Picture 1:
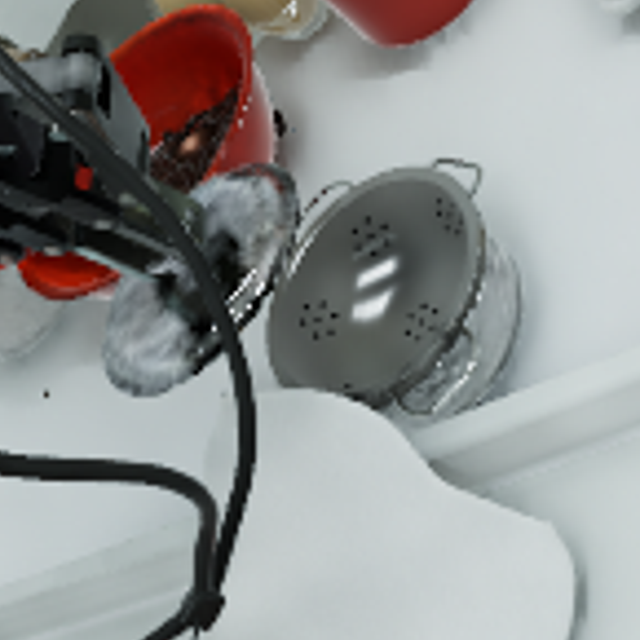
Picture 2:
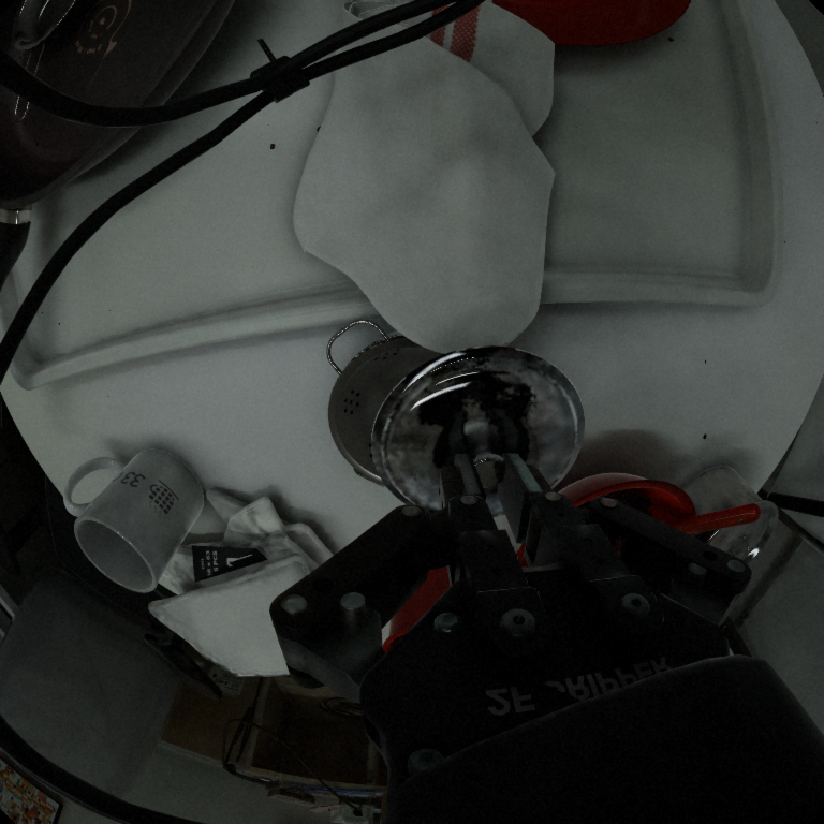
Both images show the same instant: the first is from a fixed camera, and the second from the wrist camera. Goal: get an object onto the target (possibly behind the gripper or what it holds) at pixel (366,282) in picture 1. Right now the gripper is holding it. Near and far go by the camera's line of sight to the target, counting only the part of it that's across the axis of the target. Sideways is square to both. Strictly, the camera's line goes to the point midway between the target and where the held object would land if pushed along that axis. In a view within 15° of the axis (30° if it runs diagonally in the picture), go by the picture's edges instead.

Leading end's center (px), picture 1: (198, 277)
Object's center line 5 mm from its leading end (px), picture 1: (188, 269)
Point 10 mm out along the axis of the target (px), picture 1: (349, 269)
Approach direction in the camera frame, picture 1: [0.56, 0.46, 0.69]
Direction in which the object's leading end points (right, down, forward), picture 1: [0.59, 0.54, 0.61]
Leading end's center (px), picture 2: (481, 446)
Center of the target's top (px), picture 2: (413, 422)
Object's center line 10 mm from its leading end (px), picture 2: (484, 461)
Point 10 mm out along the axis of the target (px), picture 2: (412, 430)
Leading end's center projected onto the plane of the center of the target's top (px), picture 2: (469, 396)
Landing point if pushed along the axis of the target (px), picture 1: (297, 342)
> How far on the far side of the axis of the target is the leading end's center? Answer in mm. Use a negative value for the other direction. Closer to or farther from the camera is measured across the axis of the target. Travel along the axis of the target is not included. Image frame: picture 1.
13.5
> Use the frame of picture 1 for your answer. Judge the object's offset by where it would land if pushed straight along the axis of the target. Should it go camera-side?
Yes.
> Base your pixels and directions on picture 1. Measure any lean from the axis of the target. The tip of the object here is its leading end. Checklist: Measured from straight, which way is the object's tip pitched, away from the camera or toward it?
The tip is pitched 6° toward the camera.
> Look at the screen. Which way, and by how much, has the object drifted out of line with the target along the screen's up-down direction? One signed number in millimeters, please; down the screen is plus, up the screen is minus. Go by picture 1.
+32.9 mm
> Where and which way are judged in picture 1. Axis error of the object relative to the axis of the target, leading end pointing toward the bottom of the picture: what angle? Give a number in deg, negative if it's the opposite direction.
3
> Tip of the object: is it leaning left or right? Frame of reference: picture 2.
Left.
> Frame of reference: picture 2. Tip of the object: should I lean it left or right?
Right.
